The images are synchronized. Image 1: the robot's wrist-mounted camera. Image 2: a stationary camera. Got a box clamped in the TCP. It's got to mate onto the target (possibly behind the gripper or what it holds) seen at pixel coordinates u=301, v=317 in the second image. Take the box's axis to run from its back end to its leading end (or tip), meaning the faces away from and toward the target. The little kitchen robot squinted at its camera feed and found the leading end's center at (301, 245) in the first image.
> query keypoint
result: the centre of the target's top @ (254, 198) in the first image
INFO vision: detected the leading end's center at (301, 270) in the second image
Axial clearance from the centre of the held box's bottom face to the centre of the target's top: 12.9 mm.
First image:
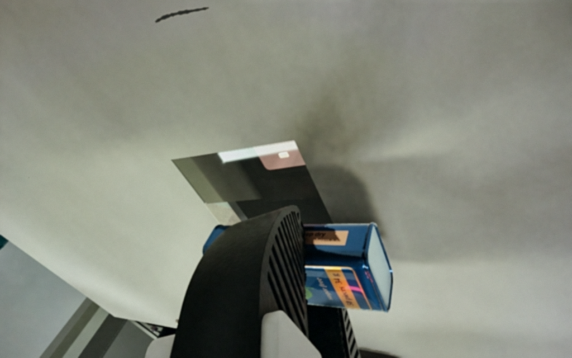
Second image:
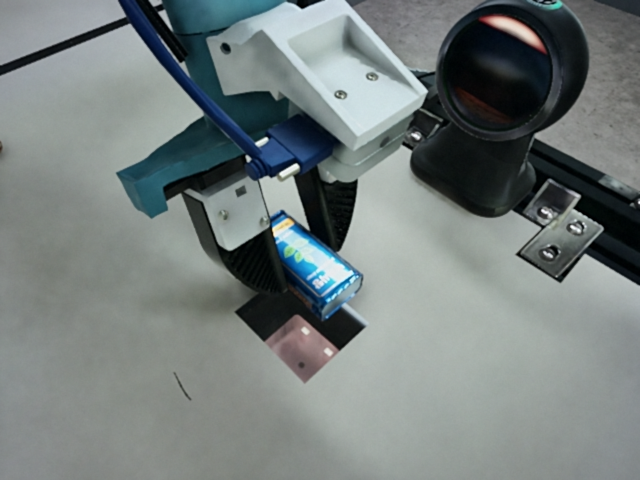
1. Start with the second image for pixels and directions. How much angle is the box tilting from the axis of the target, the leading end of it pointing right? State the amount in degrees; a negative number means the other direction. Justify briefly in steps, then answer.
Leading end at (301, 270)
20 mm back along its center line: (301, 253)
If it were straight, that would be at (301, 253)
The difference has a component of 0.0 px left
At about 1.5 px/mm, that's 0.0 / 1.5 = 0.0 mm
Its back end leans asin(0.0 / 20) = 0° that way
So: 0
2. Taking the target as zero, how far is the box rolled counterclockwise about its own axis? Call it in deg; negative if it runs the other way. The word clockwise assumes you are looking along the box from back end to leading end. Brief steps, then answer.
Across its leading end, its midline runs from (282, 285) to (319, 256)
Matched to the target, that would run from (282, 285) to (319, 256)
So it's rolled about 0°
So: 0
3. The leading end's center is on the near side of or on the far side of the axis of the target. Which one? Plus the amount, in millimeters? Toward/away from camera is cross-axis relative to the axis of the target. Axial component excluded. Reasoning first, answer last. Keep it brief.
The second image: leading end at (301, 270), target at (301, 317)
The first image: leading end at (301, 245), target at (254, 198)
Let g be the gap along the axis, d the offset away from the second image's camera, and s the offset to the right in the second image
s ≈ 0.1 mm
In the second image it looks 32.7 mm out along the axis: 0.49 g + 0.87 d = 32.7
In the first image it looks 9.6 mm out along the axis: 0.8 g - 0.03 d + 0.59 s = 9.6
Solving: g = 13.1 mm, d = 30.2 mm
So: 30.2 mm to the far side
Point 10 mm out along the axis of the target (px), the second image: (301, 310)
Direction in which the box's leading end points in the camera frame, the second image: [-0.03, 0.62, 0.78]
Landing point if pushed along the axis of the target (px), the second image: (301, 280)
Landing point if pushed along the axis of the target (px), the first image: (308, 224)
